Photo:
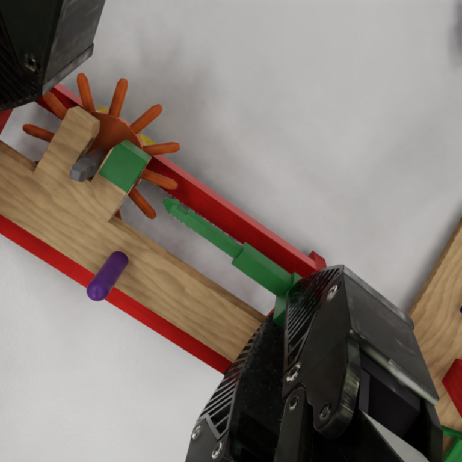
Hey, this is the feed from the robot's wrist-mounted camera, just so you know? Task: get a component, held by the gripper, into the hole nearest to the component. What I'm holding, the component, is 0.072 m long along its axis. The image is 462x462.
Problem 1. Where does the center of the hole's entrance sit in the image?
x=138, y=177
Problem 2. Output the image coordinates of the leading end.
x=163, y=200
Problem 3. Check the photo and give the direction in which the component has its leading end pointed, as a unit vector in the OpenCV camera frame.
[-0.80, -0.58, -0.15]
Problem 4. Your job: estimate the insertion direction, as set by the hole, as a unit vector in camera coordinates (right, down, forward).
[-0.82, -0.55, -0.16]
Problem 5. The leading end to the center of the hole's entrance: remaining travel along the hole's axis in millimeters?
13 mm
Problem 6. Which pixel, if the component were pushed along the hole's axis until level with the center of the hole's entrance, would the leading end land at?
x=135, y=180
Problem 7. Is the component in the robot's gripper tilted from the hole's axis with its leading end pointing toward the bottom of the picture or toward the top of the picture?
up
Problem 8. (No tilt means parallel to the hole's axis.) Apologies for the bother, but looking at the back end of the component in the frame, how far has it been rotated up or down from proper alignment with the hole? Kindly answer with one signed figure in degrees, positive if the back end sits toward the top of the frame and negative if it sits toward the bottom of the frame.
-2°
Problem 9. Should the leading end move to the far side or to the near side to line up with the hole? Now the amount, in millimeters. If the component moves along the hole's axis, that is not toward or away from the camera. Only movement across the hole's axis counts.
Can't tell exactly from this view: somewhere between 21 mm to the near side and 8 mm to the far side. A closer look or another angle would help.
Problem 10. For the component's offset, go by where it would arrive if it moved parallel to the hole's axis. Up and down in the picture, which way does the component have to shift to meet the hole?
Up
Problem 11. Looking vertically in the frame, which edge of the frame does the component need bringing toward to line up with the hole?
The top edge
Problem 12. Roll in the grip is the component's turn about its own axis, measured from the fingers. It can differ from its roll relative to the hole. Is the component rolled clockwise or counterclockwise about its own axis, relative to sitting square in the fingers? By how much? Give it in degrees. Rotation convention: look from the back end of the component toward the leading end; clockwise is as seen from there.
Can't tell exactly from this view: probably between 2 deg clockwise and 35 deg counterclockwise. A closer look or another angle would help.
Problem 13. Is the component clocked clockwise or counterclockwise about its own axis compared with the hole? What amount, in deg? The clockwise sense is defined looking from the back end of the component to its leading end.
Hard to tell from this view: probably between 18 deg clockwise and 19 deg counterclockwise. A closer look or another angle would help.
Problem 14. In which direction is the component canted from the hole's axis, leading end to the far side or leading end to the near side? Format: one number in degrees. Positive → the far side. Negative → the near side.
0
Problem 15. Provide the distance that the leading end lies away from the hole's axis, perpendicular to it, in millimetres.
3
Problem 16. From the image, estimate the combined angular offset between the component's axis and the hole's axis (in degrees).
2
